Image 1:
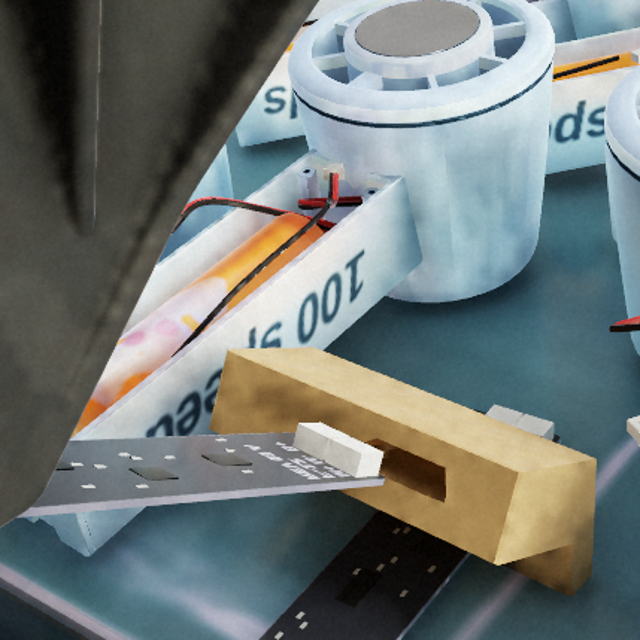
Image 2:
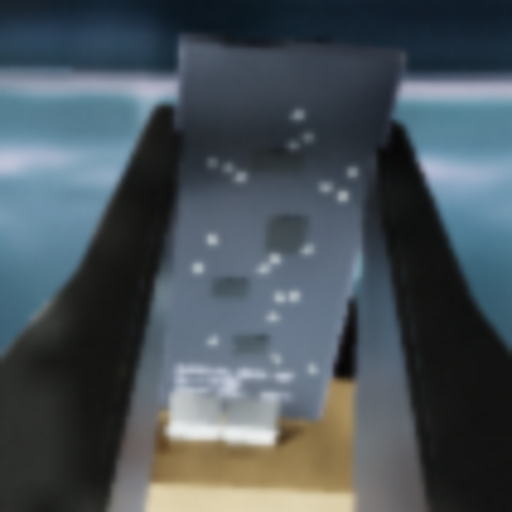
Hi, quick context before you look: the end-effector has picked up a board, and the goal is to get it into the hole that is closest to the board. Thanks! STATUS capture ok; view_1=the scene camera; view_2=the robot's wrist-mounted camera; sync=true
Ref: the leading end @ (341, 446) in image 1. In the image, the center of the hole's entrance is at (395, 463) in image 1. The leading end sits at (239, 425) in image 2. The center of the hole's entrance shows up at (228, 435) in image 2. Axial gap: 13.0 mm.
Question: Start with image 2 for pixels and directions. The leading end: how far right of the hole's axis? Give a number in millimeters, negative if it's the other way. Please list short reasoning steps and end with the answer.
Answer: Leading end at (239, 425), hole at (228, 435)
Gap along the axis ≈ 13.0 mm
Pushed straight in, it lands at (242, 461)
Its miss has a component of 11.8 px right
Scale that way ≈ 7.81 px/mm
Offset = 11.8 / 7.81 = 1.5 mm
So: 1.5
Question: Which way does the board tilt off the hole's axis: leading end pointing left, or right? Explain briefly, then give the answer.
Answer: Leading end at (239, 425)
50 mm back along its center line: (264, 264)
If it were straight, that would be at (225, 256)
The difference has a component of 37.3 px right
At about 9.65 px/mm, that's 37.3 / 9.65 = 3.9 mm
Its back end leans asin(3.9 / 50) = 4° that way, so its leading end points left
So: Left
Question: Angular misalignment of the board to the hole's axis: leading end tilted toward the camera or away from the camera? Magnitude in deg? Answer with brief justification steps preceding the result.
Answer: If it were straight, the board would be seen about 20° from end-on
It's seen about 19° from end-on
Its back end leans 20 - 19 = 1° toward the camera, so its leading end points away from the camera
So: Away, 1°
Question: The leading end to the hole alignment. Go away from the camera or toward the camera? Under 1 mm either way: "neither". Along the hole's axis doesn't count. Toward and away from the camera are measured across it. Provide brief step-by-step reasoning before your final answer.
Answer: Image 2: leading end at (239, 425), hole at (228, 435)
Image 1: leading end at (341, 446), hole at (395, 463)
Let g be the gap along the axis, d the offset away from image 2's camera, and s the offset to the right in image 2
s ≈ 1.5 mm
In image 2 it looks 1.0 mm out along the axis: 0.33 g + 0.94 d - 0.01 s = 1.0
In image 1 it looks 7.6 mm out along the axis: 0.56 g + 0.27 d + 0.78 s = 7.6
Solving: g = 13.2 mm, d = -3.6 mm
So: Away
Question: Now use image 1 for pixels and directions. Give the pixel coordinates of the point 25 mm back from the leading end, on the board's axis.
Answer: (223, 452)
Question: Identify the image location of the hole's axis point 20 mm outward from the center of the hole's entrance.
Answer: (319, 475)
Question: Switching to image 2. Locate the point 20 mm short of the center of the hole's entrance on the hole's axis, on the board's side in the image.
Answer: (222, 378)
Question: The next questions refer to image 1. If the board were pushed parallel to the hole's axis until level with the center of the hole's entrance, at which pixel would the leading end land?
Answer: (389, 440)
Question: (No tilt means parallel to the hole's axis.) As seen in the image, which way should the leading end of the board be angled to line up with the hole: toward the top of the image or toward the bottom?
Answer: top
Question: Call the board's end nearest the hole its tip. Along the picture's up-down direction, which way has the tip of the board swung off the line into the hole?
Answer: Downward
